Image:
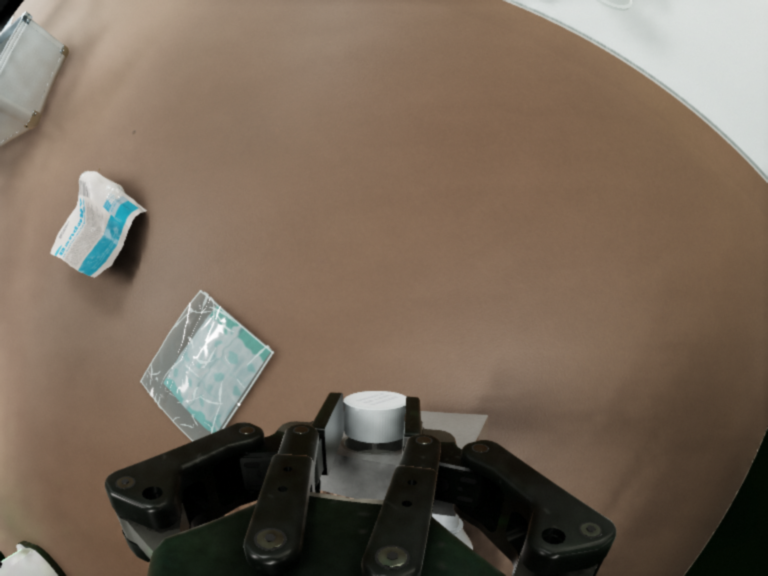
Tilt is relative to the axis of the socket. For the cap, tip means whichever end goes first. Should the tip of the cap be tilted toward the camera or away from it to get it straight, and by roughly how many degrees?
Toward the camera, 4°

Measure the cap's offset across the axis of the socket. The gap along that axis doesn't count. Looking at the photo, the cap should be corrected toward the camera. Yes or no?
No

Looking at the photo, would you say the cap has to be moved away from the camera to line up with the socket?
Yes

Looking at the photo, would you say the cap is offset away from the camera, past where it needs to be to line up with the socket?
No
